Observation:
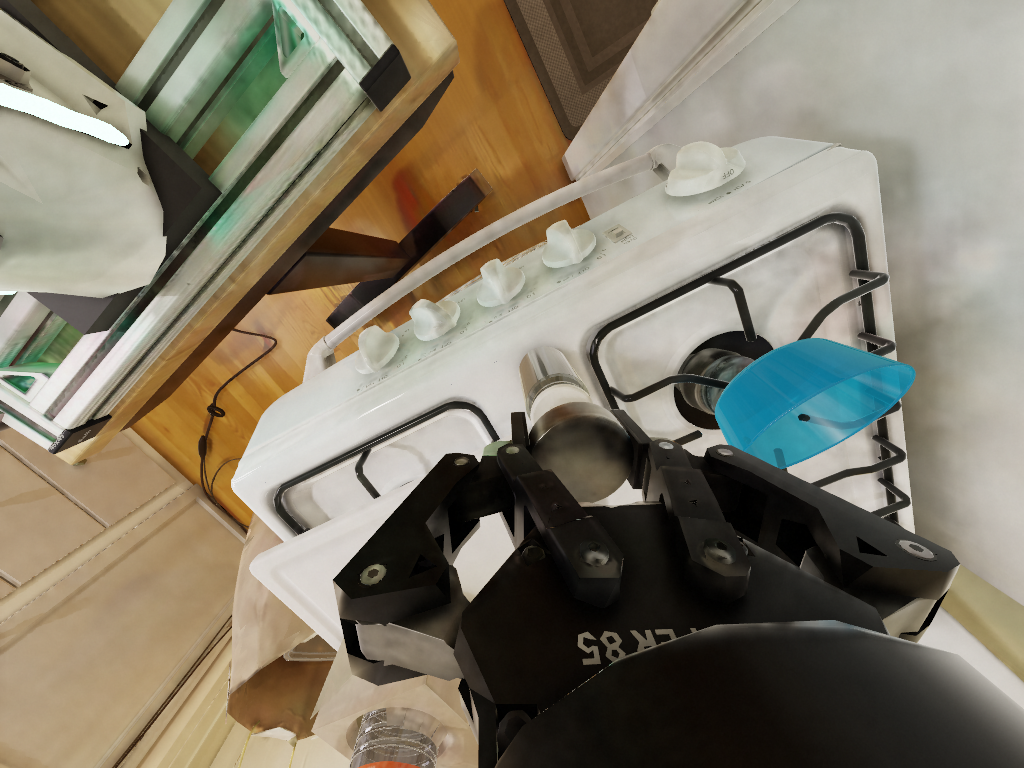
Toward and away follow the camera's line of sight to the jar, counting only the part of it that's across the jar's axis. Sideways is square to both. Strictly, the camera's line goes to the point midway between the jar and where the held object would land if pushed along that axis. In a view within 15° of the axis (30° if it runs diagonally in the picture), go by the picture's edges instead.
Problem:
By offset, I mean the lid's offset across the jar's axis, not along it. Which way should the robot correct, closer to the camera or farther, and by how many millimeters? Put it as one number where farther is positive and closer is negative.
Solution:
+12.0 mm

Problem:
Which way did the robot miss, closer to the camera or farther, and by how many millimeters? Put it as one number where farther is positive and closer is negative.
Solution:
-12.0 mm

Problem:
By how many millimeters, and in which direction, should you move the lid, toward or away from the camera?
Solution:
12.0 mm away from the camera
